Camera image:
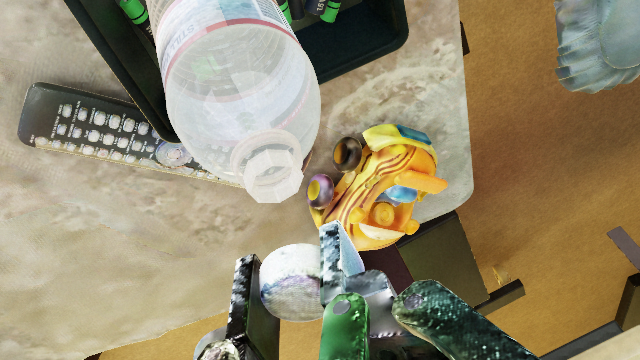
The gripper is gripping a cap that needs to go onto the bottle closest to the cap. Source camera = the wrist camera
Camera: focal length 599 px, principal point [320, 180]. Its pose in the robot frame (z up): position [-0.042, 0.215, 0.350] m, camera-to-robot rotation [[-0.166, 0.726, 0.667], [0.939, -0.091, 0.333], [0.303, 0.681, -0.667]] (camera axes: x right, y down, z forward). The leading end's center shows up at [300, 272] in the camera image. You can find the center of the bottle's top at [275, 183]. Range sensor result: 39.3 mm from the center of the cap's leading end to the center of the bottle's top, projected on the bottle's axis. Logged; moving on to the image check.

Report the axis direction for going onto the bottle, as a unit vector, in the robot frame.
[0.00, 0.00, -1.00]

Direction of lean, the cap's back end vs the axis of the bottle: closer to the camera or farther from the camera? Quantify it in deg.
closer, 10°

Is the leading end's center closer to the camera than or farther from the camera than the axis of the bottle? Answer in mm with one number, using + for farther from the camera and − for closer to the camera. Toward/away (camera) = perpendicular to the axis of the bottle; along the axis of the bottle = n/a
2.2

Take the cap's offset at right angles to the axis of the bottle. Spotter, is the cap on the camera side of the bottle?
No

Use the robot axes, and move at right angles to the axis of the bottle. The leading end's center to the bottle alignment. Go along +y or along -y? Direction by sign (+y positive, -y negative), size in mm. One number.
1.5

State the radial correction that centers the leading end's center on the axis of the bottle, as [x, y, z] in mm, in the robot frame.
[-2.9, 1.5, 0.0]

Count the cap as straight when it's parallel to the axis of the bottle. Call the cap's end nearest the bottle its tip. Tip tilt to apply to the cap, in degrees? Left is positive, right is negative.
+12°

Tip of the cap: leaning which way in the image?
Right
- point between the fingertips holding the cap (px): [302, 261]
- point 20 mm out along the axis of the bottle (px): [290, 223]
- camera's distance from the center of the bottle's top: 22.2 cm
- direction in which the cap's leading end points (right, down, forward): [-0.06, -0.61, 0.79]
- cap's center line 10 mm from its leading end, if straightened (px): [309, 297]
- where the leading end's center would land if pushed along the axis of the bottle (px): [270, 189]
